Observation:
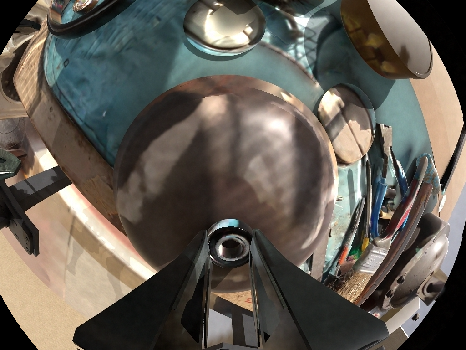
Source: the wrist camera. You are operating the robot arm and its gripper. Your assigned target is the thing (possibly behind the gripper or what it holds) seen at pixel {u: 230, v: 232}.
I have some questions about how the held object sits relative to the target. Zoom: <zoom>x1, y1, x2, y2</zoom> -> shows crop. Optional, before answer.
<zoom>100, 70, 350, 320</zoom>
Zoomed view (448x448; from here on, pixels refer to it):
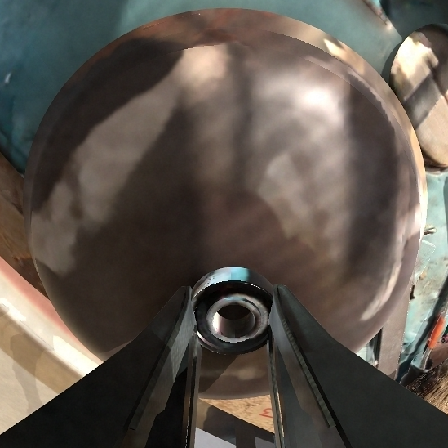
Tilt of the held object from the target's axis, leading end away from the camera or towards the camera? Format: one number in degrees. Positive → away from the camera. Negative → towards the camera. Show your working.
If it were straight, the held object would be seen about 38° from end-on
It's seen about 34° from end-on
Its tail end leans 38 - 34 = 4° towards the camera, so its leading end points away from the camera
Answer: 4
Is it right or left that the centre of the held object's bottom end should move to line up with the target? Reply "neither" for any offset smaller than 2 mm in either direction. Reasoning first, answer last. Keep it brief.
Leading end at (233, 304), target at (234, 290)
Gap along the axis ≈ 6.4 mm
Pushed straight on, it lands at (232, 293)
Its miss has a component of 1.8 px left
Scale that way ≈ 3.02 px/mm
Offset = 1.8 / 3.02 = 0.6 mm
Answer: neither
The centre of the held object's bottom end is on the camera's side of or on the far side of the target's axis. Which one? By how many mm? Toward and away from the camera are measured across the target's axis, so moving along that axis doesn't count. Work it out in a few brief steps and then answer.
Leading end at (233, 304), target at (234, 290)
Gap along the axis ≈ 6.4 mm
Pushed straight on, it lands at (232, 293)
Its miss has a component of 2.8 px away from the camera
Scale that way ≈ 2.43 px/mm
Offset = 2.8 / 2.43 = 1.2 mm
Answer: 1.2 mm to the far side
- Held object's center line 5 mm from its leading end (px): (233, 313)
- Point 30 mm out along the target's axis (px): (239, 355)
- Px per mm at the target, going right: 3.0
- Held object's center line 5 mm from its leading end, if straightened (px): (234, 314)
